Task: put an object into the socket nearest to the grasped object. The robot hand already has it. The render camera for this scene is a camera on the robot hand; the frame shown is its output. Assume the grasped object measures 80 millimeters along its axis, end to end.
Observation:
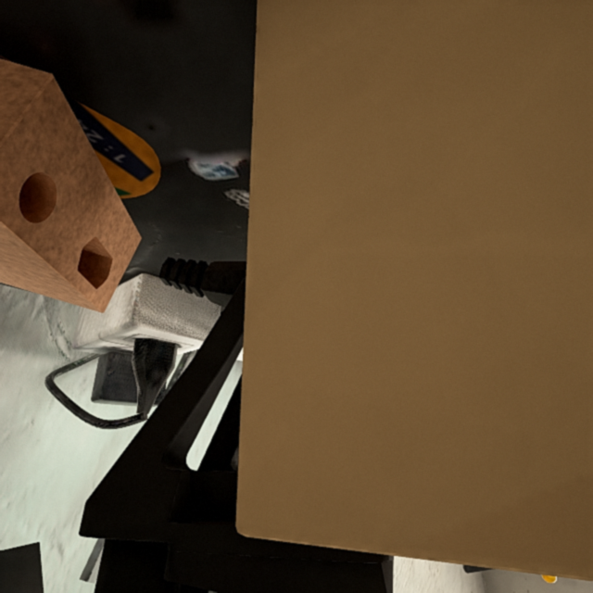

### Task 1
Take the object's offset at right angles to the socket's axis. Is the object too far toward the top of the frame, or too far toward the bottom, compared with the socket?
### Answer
Too far toward the top
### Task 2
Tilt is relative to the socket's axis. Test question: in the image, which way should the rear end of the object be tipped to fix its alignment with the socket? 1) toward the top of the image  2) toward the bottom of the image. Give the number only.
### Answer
2
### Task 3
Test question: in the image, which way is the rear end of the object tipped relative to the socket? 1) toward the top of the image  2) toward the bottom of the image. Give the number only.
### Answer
1
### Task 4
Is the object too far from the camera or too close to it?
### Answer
Too close to the camera, by 4.0 mm.
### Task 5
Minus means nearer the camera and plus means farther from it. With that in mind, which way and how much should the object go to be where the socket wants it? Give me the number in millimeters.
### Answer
+4.0 mm
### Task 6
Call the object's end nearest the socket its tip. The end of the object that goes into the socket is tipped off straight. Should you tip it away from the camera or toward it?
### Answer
toward
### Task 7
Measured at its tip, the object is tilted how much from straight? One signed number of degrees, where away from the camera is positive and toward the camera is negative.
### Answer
+10°
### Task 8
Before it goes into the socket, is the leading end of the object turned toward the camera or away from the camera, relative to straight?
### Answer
away
